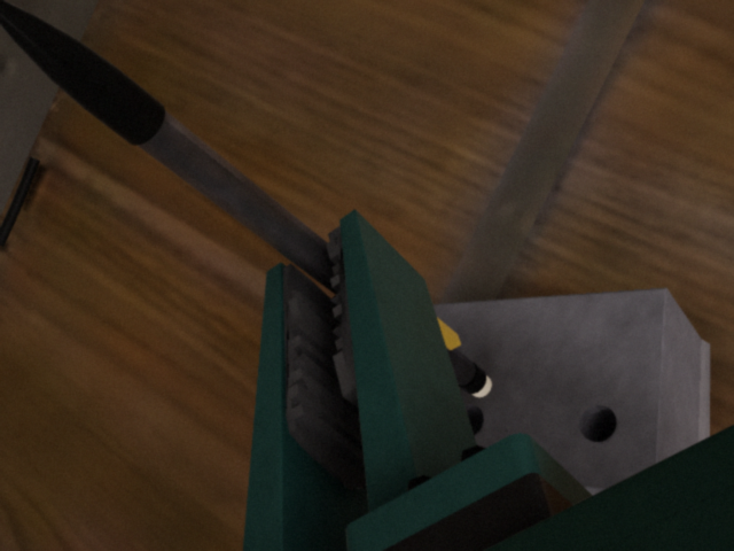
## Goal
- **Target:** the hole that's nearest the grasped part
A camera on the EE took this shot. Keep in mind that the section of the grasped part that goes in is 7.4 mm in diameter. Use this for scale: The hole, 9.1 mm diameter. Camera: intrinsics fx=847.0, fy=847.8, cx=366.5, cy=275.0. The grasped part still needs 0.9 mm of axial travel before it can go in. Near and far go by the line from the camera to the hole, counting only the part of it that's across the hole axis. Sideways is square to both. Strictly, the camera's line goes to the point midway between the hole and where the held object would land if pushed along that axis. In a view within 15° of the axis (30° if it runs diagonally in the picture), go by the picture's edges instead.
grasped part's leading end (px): (482, 387)
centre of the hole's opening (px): (467, 421)
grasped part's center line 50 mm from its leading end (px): (381, 307)
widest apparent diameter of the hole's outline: 35 px
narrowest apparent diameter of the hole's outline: 29 px
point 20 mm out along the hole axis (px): (430, 395)
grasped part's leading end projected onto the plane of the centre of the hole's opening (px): (483, 388)
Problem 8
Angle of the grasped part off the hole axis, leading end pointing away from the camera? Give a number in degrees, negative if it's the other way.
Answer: -1
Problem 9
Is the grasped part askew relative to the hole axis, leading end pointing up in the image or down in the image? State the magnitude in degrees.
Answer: down, 1 deg
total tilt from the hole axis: 1 deg
